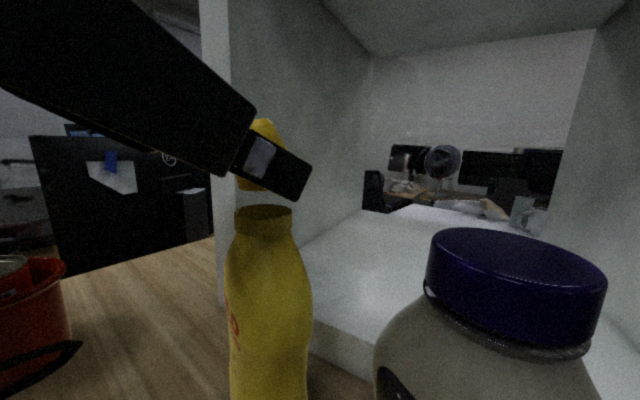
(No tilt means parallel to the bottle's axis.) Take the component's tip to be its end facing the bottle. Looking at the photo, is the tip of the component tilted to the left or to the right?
To the right.

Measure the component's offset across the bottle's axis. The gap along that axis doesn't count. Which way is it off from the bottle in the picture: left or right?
Right

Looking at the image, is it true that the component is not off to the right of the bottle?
No

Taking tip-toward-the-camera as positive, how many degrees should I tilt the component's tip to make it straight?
5 degrees

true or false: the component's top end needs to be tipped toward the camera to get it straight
false

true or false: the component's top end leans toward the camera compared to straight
true

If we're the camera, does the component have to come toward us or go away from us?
toward us

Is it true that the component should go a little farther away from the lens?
No
